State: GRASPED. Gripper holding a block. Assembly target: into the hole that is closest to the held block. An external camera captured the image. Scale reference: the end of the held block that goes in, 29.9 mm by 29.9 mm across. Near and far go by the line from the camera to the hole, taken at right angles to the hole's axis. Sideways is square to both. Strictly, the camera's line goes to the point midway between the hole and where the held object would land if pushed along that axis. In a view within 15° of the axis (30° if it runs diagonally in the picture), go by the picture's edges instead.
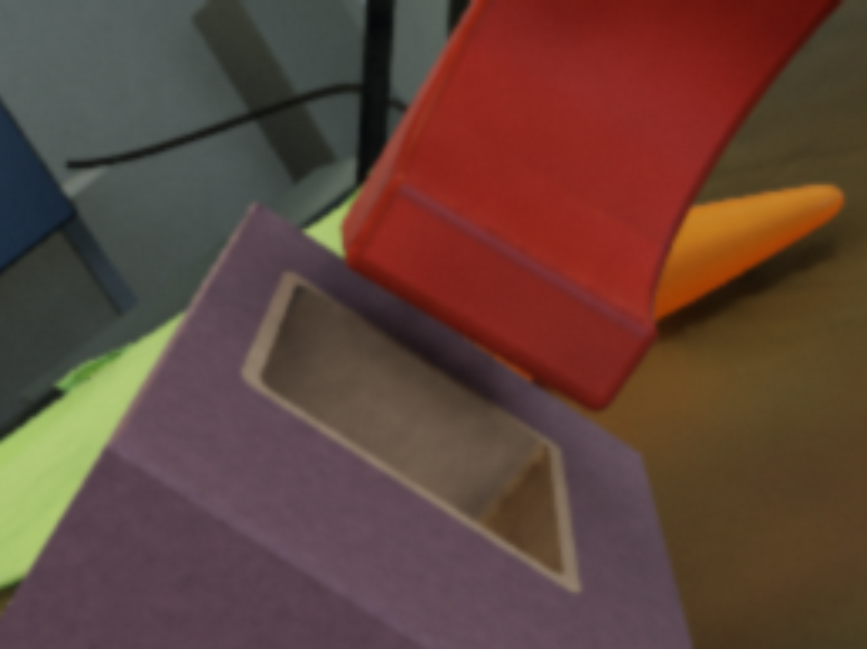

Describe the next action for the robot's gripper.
Swing the block's rear end 4 degrees to the right and 8 degrees nearer to the camera, pivoting on its leading end. Shift the block 2.9 mm to the right and 10.2 mm nearer to the camera. Then slide it straight in.

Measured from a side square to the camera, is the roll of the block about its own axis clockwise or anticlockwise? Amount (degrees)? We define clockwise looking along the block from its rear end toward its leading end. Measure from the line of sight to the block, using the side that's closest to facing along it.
10 degrees anticlockwise

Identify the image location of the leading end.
[458, 318]

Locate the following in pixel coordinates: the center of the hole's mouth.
[419, 417]

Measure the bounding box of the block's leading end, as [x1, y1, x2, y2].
[335, 230, 603, 421]

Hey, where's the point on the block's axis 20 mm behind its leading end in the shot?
[570, 142]

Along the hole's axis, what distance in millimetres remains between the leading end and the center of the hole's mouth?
7.9 mm

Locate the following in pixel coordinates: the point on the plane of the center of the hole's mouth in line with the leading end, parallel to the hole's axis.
[414, 377]

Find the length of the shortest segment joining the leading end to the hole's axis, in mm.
10.6
